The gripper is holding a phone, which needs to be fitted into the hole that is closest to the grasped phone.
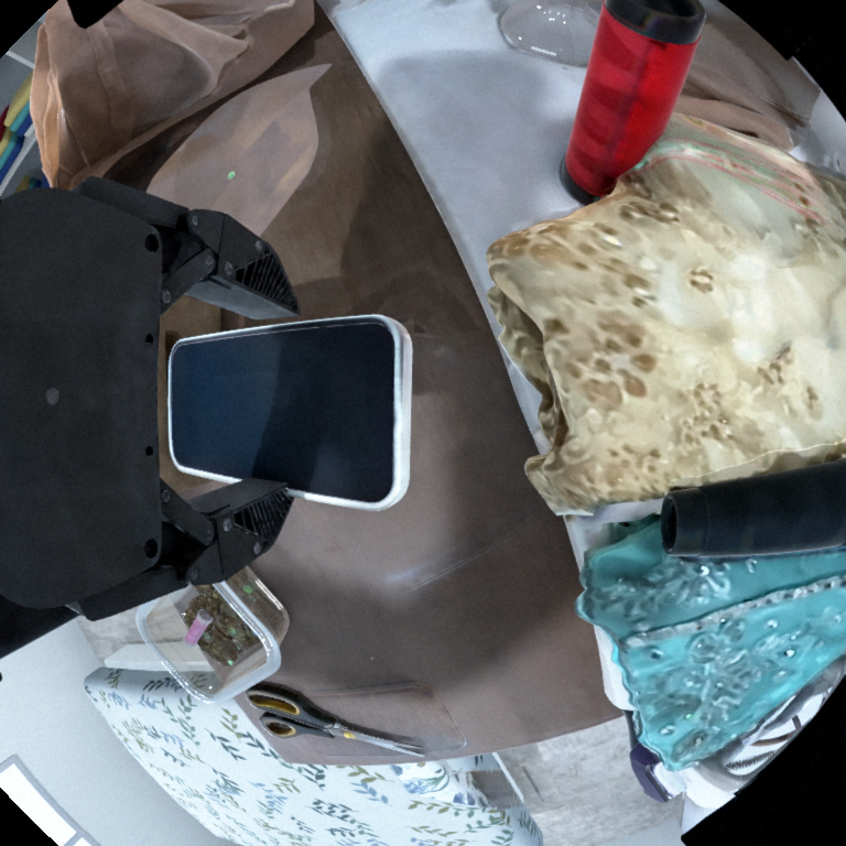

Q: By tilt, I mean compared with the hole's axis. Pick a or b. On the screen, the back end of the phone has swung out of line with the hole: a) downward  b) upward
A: a
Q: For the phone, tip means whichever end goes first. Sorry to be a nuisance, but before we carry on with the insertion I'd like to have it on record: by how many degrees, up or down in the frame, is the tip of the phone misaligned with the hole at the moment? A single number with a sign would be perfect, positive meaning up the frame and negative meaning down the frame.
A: +5.1°
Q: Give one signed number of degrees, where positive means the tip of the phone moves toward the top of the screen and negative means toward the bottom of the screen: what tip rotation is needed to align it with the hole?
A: -5.1
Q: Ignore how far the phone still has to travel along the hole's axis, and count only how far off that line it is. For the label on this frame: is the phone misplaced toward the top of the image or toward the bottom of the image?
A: Bottom
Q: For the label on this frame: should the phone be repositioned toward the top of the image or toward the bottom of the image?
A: Top
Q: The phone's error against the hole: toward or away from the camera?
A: Toward
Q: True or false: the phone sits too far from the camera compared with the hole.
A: False
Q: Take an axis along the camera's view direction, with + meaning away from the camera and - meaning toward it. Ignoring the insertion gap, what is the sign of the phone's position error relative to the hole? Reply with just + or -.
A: -
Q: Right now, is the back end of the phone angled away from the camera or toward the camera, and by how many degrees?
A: Toward the camera, 11.4 degrees
